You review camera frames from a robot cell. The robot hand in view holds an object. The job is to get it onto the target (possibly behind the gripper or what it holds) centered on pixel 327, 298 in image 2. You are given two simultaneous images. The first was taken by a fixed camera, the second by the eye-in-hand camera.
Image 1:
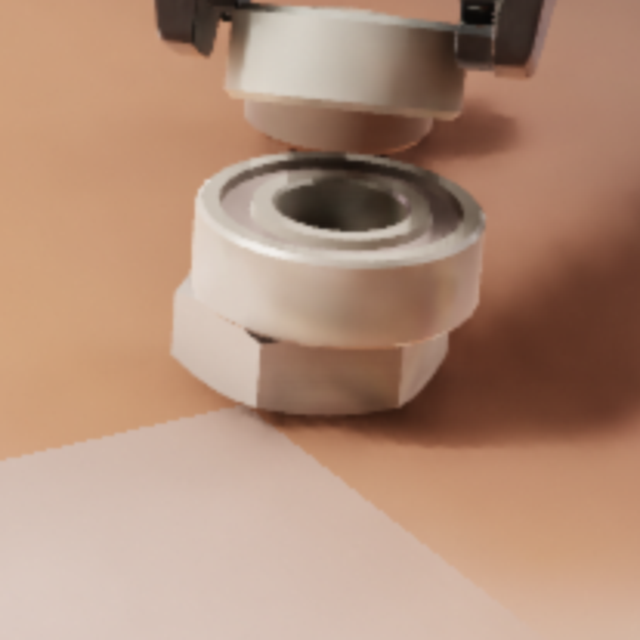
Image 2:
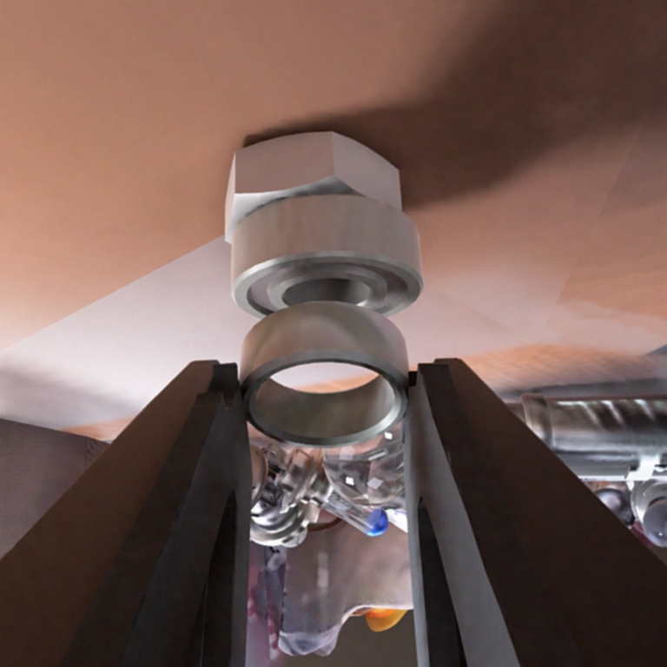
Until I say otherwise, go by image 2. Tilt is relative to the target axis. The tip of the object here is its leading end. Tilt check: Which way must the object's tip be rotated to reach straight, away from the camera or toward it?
The tip must be rotated 20° toward the camera.
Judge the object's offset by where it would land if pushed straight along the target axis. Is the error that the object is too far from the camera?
No
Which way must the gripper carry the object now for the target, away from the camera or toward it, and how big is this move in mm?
Away from the camera, 1 mm.
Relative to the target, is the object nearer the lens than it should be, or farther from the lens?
Nearer
